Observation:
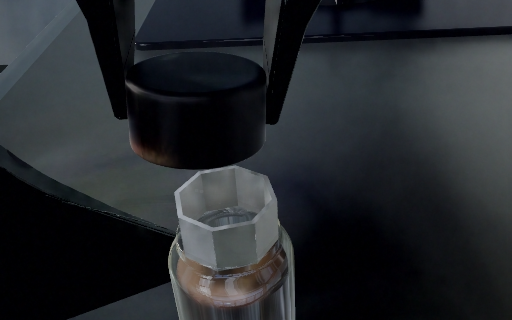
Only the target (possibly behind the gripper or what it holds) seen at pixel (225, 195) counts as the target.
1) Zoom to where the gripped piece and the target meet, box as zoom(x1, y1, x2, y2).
zoom(90, 70, 320, 300)
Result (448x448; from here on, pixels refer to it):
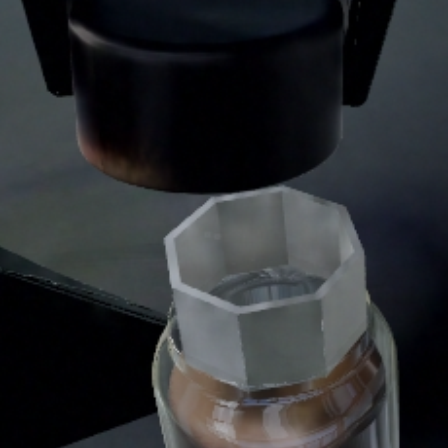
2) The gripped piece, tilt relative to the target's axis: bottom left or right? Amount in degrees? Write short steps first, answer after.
Bottom at (211, 131)
10 mm back along its center line: (209, 65)
If it were straight, that would be at (203, 69)
The difference has a component of 6.3 px right
At about 7.42 px/mm, that's 6.3 / 7.42 = 0.8 mm
Its rear end leans asin(0.8 / 10) = 5° that way, so its bottom points left
=> left, 5 degrees
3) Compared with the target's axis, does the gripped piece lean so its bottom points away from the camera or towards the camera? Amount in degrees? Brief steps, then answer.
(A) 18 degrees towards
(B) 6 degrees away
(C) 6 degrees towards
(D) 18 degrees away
If it were straight, the gripped piece would be seen about 58° from end-on
It's seen about 64° from end-on
Its rear end leans 64 - 58 = 6° away from the camera, so its bottom points towards the camera
=> C
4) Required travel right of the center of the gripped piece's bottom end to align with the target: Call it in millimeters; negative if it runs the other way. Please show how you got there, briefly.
Bottom at (211, 131), target at (263, 244)
Gap along the axis ≈ 21.1 mm
Pushed straight on, it lands at (228, 248)
Its miss has a component of 35.2 px left
Scale that way ≈ 6.57 px/mm
Offset = 35.2 / 6.57 = 5.4 mm
=> +5.4
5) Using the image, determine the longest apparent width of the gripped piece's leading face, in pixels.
265 px
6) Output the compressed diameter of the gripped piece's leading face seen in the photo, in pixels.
115 px
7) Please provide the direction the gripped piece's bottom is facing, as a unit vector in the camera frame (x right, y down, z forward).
[-0.02, 0.88, 0.48]
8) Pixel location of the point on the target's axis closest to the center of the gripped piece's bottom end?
(249, 128)
